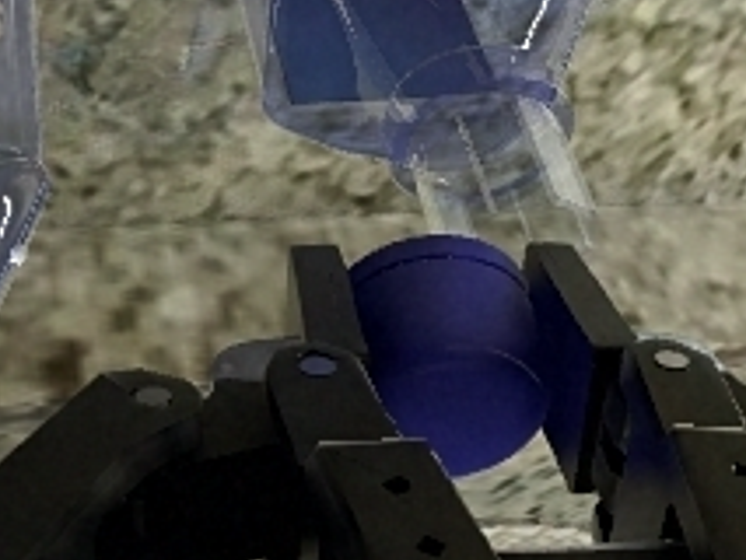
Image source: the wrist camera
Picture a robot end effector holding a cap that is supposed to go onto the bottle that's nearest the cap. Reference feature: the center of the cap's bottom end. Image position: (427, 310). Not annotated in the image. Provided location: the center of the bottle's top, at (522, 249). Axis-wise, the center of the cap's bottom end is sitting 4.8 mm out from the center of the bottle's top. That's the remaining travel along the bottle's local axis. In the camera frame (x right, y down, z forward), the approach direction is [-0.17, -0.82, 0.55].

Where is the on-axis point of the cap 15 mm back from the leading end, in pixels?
(440, 385)
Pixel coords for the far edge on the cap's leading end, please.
(449, 372)
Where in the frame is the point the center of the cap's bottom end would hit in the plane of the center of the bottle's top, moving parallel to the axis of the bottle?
(420, 284)
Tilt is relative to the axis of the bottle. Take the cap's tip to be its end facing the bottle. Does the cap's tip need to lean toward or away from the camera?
It needs to lean toward the camera.
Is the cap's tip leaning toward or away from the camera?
It's leaning away from the camera.
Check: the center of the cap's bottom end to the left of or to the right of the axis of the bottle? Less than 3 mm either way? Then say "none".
Left
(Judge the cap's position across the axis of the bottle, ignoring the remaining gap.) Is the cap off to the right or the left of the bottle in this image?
The left
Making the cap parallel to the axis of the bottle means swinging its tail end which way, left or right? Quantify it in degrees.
4° right
